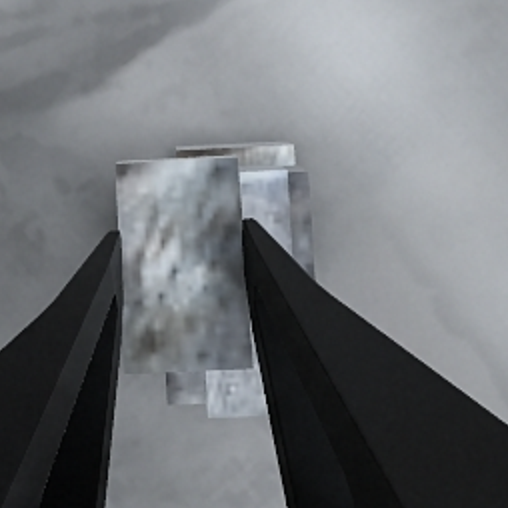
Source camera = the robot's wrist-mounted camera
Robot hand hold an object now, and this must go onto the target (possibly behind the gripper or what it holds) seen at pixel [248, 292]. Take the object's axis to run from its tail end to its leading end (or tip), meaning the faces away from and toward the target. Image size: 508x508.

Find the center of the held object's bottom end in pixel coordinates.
(182, 257)
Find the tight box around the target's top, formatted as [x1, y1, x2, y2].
[195, 169, 302, 418]
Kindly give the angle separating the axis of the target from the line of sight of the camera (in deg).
26.7
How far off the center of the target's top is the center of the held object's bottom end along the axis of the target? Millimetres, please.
18 mm
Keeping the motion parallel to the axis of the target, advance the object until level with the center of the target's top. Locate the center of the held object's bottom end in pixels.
(181, 233)
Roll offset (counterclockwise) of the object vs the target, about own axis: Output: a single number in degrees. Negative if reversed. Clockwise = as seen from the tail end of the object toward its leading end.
0.7
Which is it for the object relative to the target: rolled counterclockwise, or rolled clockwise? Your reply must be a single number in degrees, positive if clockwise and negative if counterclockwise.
-0.7
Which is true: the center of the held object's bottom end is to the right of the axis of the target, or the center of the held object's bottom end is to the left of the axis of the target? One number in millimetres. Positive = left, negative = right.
16
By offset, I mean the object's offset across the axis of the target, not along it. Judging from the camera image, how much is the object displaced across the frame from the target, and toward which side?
16 mm toward the left
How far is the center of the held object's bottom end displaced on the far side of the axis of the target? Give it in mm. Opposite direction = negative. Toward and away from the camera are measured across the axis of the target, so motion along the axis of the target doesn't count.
-22
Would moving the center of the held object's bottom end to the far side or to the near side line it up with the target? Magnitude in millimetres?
22 mm to the far side
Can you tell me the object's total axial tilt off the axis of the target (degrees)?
3.1
